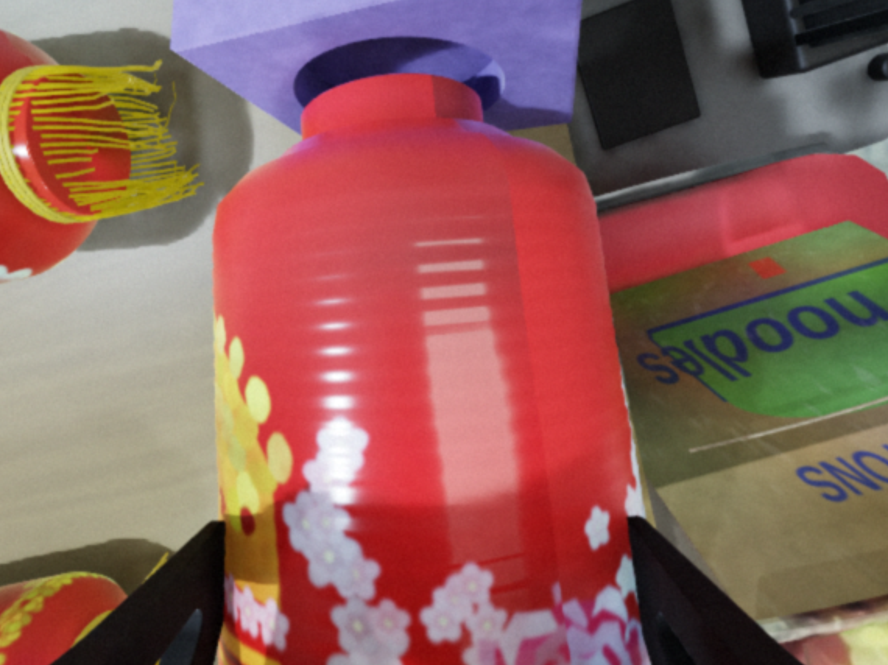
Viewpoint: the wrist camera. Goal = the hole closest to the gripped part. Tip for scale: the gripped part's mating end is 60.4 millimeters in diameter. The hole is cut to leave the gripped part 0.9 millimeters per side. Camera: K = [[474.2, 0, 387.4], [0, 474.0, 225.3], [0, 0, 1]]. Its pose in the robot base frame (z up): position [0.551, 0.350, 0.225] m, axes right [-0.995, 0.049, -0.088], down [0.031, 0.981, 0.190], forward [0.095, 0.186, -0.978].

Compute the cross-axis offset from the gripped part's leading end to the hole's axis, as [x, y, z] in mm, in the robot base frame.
[-3.1, -2.7, 7.3]
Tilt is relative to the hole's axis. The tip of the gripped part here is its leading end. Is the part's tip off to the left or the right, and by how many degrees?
The left, 4°
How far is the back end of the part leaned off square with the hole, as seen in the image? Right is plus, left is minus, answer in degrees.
4°
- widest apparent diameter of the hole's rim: 212 px
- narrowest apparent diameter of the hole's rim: 96 px
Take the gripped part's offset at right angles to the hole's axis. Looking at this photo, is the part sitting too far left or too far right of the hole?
It's sitting too far left.
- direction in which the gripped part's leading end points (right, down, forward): [-0.08, -0.98, 0.17]
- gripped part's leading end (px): (391, 115)
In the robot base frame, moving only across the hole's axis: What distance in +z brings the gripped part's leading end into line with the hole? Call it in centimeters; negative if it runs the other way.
0.73
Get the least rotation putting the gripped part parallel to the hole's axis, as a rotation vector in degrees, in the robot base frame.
[0, 1, -4]
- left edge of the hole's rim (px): (295, 97)
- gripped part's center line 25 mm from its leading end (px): (398, 192)
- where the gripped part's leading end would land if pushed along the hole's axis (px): (391, 106)
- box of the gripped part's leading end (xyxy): [300, 70, 480, 146]
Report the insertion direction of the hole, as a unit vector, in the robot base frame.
[0.00, -0.94, -0.35]
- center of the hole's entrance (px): (399, 95)
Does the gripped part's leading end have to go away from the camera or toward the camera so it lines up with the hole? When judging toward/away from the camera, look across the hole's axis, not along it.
toward
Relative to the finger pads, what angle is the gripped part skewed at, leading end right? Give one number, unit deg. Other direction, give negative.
-2
